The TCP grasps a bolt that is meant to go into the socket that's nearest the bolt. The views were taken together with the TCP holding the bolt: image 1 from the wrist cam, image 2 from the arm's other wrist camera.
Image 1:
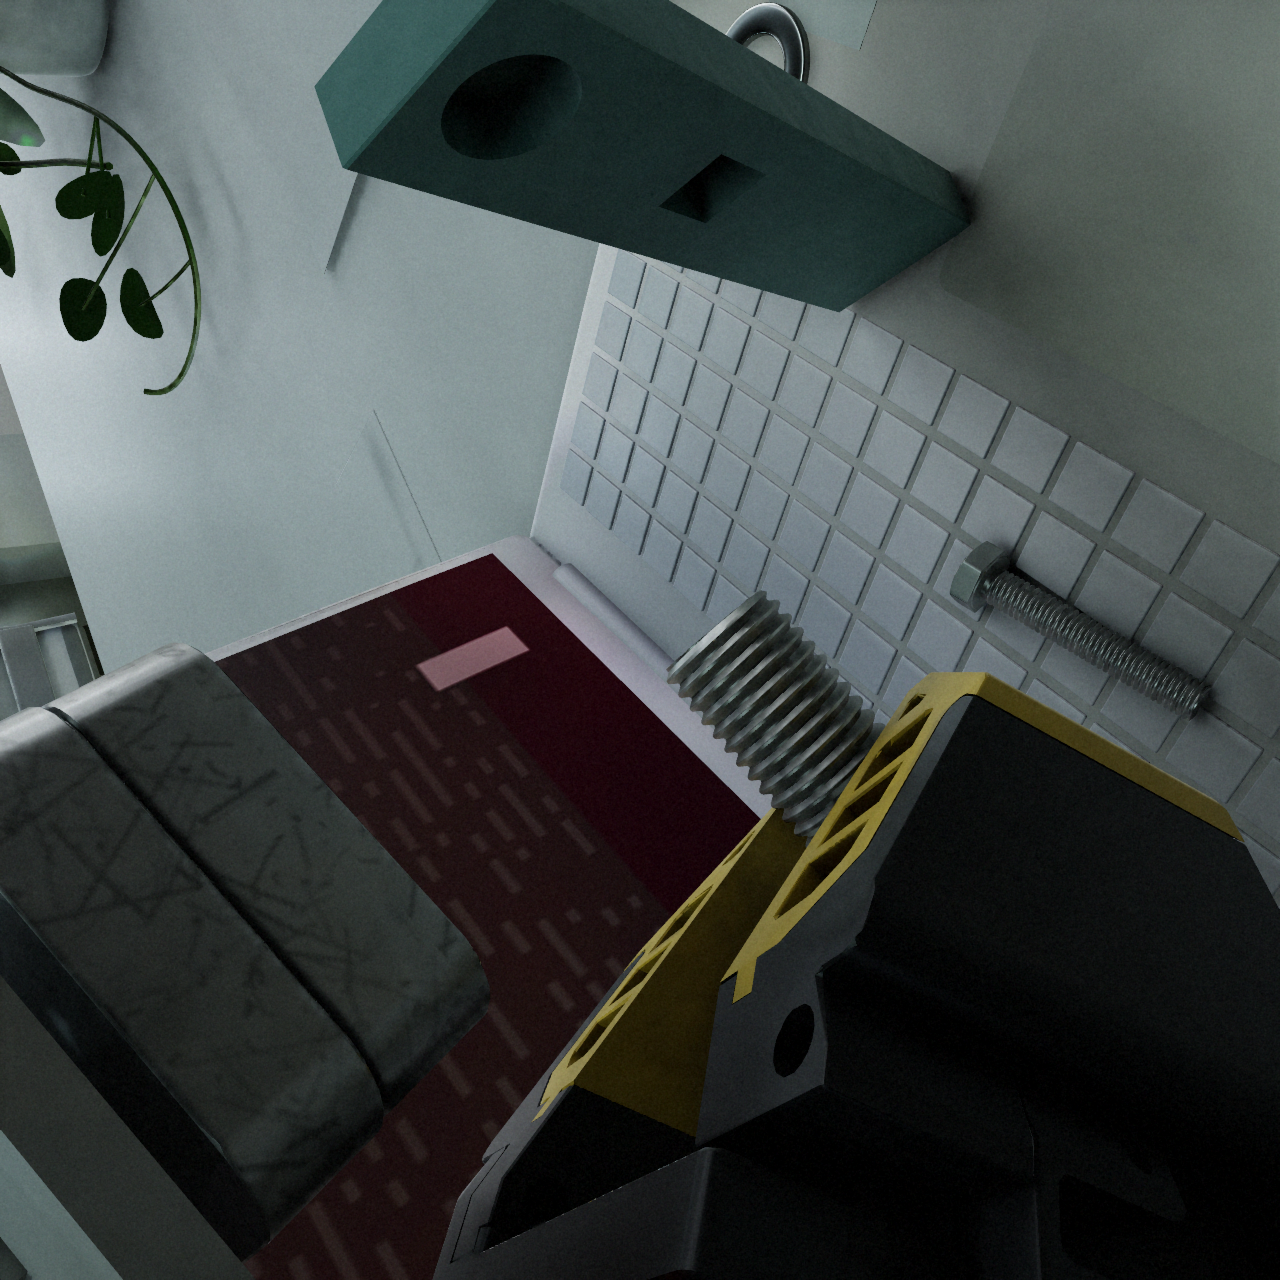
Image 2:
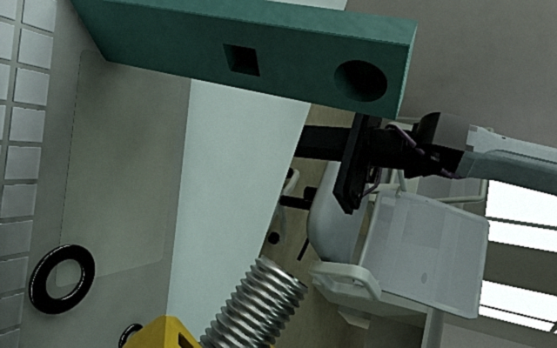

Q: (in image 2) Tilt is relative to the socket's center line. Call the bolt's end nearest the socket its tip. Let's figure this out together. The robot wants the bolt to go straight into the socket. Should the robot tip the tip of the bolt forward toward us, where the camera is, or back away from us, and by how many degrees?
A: Back away from us, 16 degrees.
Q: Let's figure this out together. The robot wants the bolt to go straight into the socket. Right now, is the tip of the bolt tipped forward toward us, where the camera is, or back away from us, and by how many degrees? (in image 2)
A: Forward toward us, 16 degrees.
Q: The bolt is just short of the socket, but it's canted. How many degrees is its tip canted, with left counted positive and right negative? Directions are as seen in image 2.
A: -13°
